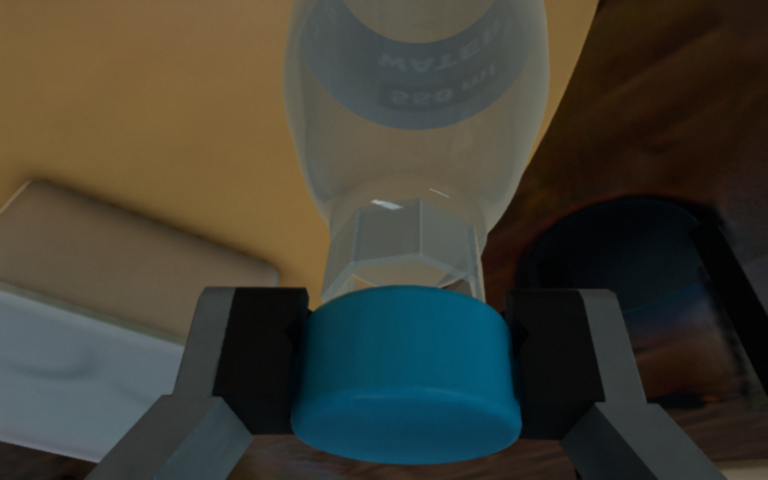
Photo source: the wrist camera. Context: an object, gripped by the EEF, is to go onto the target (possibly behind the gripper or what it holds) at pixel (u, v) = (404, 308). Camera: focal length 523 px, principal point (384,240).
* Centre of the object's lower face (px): (405,335)
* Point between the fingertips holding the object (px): (405,299)
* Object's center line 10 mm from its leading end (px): (405,400)
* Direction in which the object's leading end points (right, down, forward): [0.03, -0.80, 0.60]
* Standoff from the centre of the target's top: 3 mm
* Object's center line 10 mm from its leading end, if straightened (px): (403,397)

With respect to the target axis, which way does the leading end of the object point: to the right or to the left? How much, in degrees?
1° left

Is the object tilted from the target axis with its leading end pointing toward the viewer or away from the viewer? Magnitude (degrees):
7° toward

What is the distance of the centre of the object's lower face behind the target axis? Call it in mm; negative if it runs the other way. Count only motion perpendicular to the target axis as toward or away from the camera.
+2

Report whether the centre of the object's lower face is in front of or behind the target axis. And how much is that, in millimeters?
2 mm behind
